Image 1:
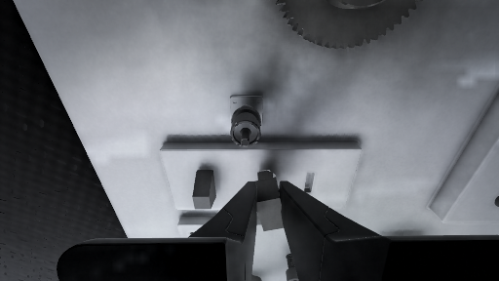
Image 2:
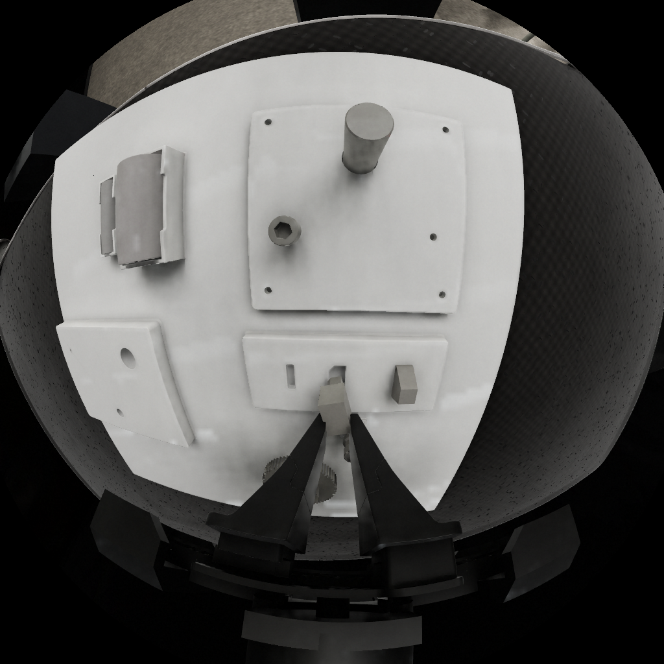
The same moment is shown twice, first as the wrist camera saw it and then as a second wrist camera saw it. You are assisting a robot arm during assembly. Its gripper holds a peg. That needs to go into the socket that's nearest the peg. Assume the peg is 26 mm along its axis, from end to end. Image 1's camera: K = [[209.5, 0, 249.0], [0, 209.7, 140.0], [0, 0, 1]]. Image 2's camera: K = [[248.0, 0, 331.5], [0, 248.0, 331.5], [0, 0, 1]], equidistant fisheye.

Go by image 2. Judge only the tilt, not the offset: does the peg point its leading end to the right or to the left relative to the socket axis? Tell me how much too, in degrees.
right, 1°
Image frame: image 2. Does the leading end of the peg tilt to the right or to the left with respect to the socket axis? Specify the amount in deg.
right, 1°
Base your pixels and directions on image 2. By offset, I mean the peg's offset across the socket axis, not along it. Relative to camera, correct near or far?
Near
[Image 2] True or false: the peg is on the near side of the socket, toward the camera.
False
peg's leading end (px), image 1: [267, 181]
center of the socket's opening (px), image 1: [267, 181]
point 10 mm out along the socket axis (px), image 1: [268, 193]
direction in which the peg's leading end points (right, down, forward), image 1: [-0.01, -0.48, 0.88]
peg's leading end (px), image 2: [337, 389]
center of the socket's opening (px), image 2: [336, 380]
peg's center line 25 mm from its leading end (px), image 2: [335, 419]
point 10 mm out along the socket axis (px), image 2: [336, 389]
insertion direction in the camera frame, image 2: [0.03, -0.36, 0.93]
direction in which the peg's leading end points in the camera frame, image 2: [0.05, -0.39, 0.92]
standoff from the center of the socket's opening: 4 mm
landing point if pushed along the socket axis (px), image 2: [337, 385]
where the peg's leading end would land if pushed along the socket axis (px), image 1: [266, 177]
